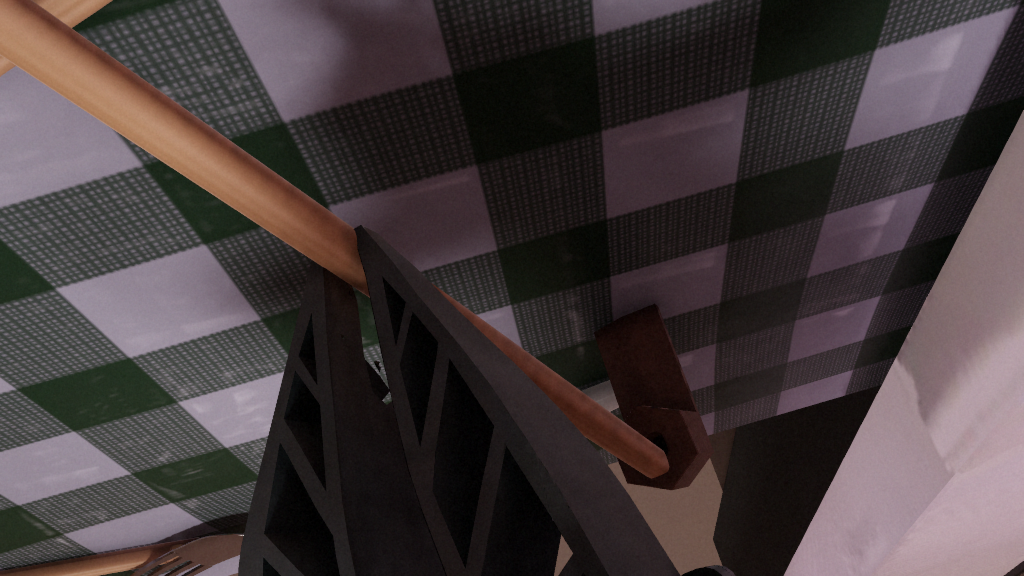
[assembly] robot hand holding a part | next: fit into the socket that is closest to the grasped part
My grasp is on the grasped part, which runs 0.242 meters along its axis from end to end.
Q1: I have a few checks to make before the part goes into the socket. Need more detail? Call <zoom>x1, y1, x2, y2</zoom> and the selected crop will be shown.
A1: <zoom>590, 400, 730, 540</zoom>
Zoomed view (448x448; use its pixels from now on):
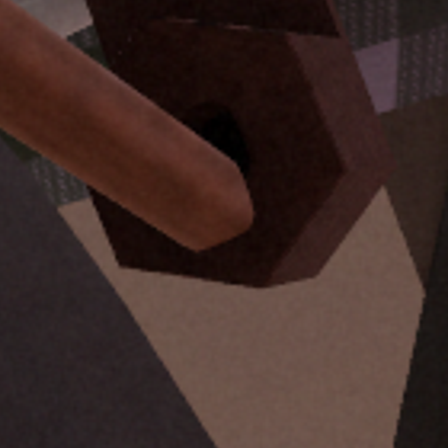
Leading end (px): (214, 207)
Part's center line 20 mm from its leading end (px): (110, 136)
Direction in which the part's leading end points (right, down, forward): [0.47, 0.38, 0.80]

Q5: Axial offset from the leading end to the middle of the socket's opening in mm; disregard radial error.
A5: Unclear from nearly end-on: roughly 0 to 26 mm. A side view would settle it.
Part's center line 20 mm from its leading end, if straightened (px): (143, 215)
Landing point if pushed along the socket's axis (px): (250, 203)
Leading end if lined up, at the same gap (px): (164, 152)

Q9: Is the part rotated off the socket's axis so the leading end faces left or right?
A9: Right

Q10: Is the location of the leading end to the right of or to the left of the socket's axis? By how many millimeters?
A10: 3.7 mm right

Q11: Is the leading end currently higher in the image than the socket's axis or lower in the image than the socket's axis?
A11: Lower

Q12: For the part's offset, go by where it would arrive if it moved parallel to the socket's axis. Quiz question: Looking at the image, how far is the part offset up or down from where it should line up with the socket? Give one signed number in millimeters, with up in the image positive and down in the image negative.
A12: -4.0 mm

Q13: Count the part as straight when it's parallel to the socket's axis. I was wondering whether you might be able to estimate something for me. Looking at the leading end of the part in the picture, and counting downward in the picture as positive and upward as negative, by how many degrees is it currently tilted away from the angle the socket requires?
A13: +15°
